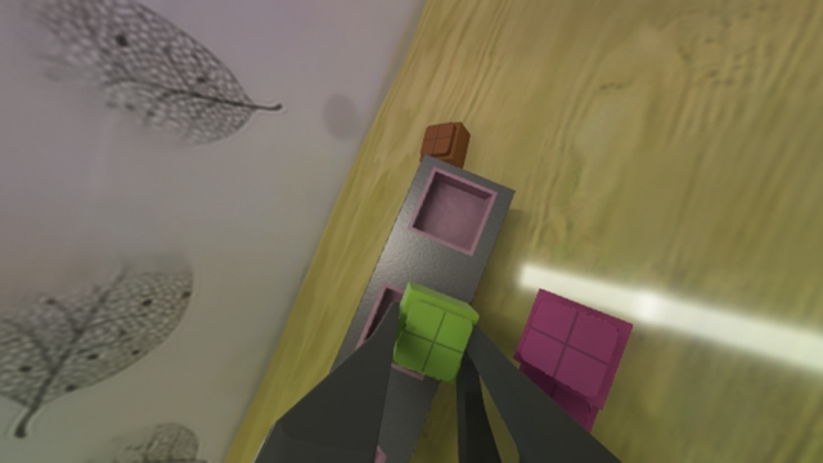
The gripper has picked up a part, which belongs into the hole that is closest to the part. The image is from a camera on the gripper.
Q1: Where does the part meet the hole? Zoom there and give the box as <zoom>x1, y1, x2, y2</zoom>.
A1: <zoom>340, 190, 550, 400</zoom>
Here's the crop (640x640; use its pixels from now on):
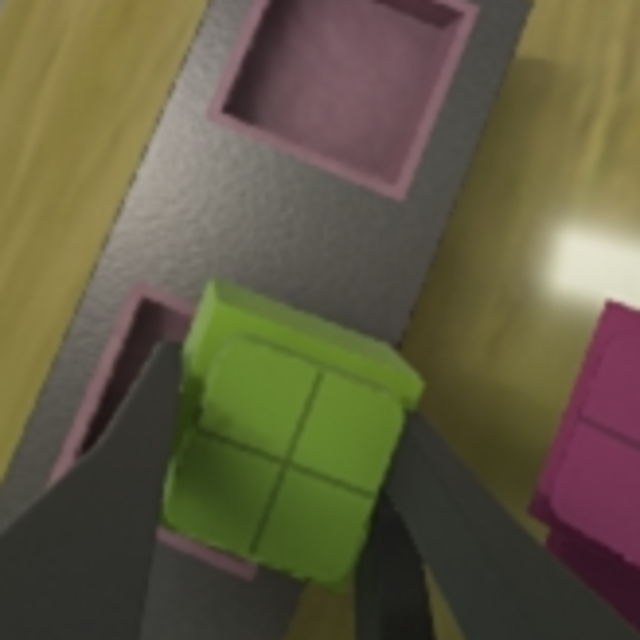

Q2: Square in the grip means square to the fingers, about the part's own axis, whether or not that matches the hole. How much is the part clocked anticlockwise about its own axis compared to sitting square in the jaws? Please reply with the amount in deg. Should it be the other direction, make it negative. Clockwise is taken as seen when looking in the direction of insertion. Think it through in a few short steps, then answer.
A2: Across its leading end, its midline runs from (175, 367) to (355, 436)
Square in the fingers, that would run from (170, 382) to (359, 422)
So it's rolled about 9° clockwise
Answer: -9

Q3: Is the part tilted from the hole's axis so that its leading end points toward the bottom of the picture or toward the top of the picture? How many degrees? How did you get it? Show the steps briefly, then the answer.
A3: Leading end at (265, 402)
20 mm back along its center line: (281, 450)
If it were straight, that would be at (273, 436)
The difference has a component of 14.9 px toward the bottom of the picture
At about 7.5 px/mm, that's 14.9 / 7.5 = 2.0 mm
Its tail end leans asin(2.0 / 20) = 6° that way, so its leading end points toward the top of the picture
Answer: 6° up

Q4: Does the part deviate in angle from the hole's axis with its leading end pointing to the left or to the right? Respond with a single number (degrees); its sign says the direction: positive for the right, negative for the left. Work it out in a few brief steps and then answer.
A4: Leading end at (265, 402)
20 mm back along its center line: (281, 450)
If it were straight, that would be at (273, 436)
The difference has a component of 7.9 px to the right
At about 7.2 px/mm, that's 7.9 / 7.2 = 1.1 mm
Its tail end leans asin(1.1 / 20) = 3° that way, so its leading end points to the left
Answer: -3

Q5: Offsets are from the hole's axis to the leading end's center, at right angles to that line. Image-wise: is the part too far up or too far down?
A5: Too far up
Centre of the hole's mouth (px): (192, 427)
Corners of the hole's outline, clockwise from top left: (141, 295), (321, 373), (245, 564), (62, 482)
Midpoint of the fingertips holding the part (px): (272, 394)
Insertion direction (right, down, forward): [0.00, 0.11, 0.99]
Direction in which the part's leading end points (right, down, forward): [-0.05, 0.01, 1.00]

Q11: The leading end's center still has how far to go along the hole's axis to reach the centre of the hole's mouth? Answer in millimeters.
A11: Unclear from nearly end-on: probably 9 to 25 mm. A side view would help.
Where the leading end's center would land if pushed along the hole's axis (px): (262, 386)
